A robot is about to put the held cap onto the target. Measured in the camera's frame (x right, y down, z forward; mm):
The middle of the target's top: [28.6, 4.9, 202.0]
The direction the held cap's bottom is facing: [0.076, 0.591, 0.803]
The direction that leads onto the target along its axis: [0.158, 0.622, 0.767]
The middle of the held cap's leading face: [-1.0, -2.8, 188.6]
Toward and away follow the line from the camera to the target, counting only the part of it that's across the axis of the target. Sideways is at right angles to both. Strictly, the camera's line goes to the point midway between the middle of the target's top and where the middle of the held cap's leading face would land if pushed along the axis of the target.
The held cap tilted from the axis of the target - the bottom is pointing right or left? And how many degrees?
left, 4°
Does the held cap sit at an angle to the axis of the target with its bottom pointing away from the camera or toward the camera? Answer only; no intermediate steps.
away
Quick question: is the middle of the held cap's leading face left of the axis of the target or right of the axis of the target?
left
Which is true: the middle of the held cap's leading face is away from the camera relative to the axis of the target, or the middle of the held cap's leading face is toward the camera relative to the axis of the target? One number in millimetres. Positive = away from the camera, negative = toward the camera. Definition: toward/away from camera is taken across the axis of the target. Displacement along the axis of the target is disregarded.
-0.1
